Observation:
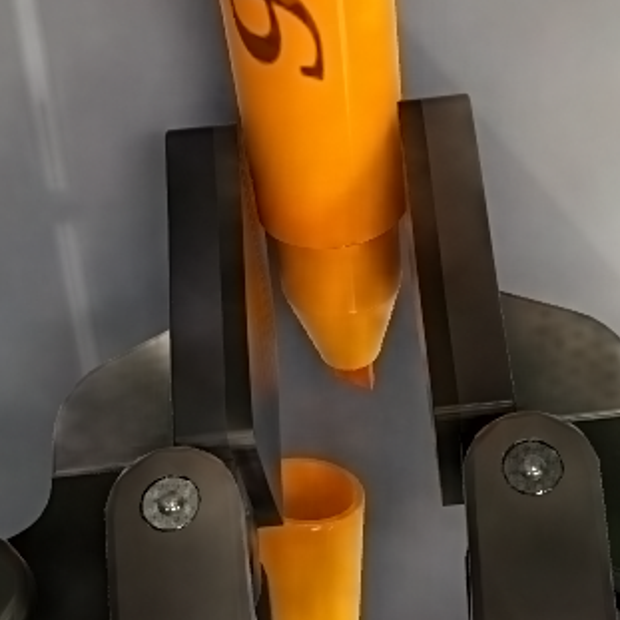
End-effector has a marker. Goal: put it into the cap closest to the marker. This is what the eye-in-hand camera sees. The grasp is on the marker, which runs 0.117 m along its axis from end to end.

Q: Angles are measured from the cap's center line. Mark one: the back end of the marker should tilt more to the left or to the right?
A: right
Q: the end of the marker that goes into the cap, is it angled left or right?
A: right
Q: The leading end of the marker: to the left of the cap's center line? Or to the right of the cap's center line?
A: right
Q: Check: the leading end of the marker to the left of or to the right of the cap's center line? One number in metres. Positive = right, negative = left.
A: 0.006
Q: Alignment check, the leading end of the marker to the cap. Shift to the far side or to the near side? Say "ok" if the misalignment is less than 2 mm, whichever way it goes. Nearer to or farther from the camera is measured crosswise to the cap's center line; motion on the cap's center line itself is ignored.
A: far side
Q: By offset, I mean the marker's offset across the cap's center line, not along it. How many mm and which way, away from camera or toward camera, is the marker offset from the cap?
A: 5 mm toward the camera.
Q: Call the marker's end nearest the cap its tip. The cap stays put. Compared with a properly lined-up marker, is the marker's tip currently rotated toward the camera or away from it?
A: The tip is rotated 11° away from the camera.
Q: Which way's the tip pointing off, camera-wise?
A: Away from the camera.
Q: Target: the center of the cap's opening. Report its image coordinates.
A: [304, 490]
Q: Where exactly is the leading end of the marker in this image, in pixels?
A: [359, 384]
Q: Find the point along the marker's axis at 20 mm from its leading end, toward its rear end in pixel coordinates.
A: [343, 250]
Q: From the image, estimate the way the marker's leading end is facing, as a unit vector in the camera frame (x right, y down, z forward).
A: [0.10, 0.75, 0.65]
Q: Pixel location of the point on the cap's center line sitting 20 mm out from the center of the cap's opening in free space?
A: [314, 358]
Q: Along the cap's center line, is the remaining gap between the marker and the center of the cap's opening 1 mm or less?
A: no
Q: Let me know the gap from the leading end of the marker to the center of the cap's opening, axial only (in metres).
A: 0.020
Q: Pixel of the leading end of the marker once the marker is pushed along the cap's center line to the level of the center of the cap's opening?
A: [346, 514]
